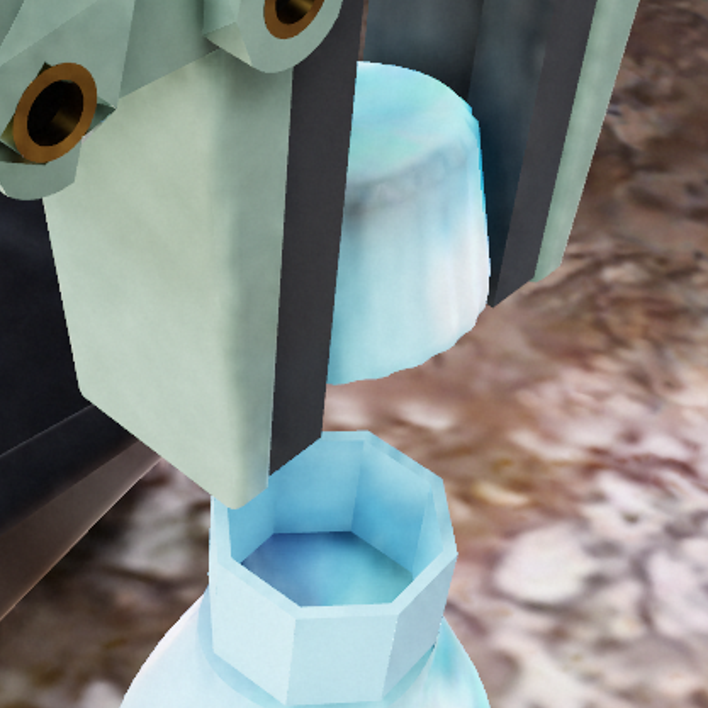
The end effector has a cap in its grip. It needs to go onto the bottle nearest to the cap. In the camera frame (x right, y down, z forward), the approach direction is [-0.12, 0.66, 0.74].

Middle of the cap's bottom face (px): (338, 297)
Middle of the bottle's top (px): (334, 519)
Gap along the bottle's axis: 15 mm
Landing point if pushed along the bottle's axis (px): (325, 398)
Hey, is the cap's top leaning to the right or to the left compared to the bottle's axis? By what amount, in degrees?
Left, 12°
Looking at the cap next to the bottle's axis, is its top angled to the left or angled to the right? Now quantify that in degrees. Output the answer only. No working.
Left, 12°
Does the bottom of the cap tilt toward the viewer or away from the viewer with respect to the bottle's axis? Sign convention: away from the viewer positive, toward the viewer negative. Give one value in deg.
-9
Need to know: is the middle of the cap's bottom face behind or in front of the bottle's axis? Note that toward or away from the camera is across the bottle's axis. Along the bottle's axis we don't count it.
Behind
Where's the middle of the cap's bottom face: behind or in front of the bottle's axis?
Behind
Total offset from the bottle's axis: 17 mm
